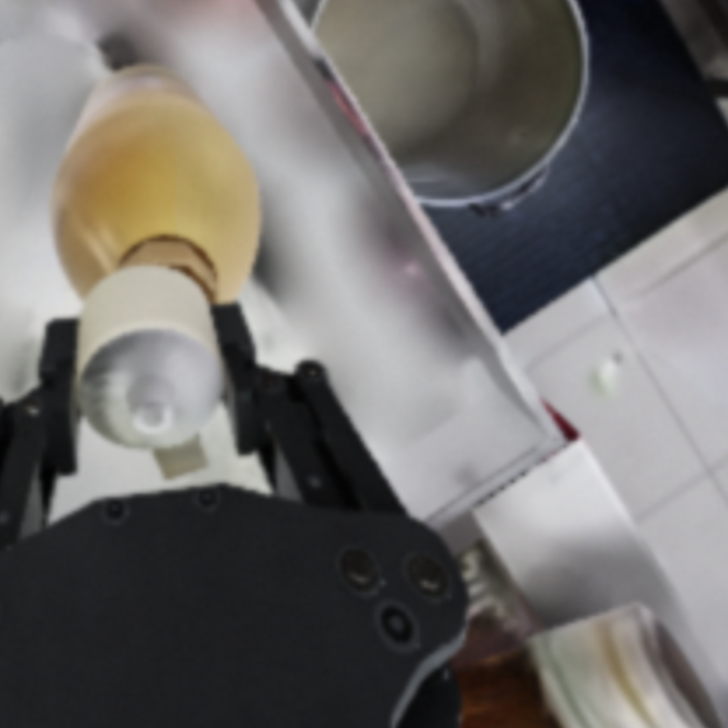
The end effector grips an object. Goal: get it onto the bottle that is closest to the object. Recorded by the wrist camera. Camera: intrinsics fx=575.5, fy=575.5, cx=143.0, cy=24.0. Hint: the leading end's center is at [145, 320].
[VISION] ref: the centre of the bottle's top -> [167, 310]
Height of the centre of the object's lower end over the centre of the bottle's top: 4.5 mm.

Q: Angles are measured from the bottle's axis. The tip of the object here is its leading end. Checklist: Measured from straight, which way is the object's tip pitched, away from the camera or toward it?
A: The tip is pitched 11.2° toward the camera.
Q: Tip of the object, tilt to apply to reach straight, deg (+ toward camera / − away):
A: -11.2°
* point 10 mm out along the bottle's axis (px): [170, 329]
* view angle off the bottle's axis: 27.4°
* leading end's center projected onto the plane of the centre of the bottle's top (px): [144, 312]
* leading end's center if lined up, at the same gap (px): [168, 318]
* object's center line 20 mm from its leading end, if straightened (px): [148, 364]
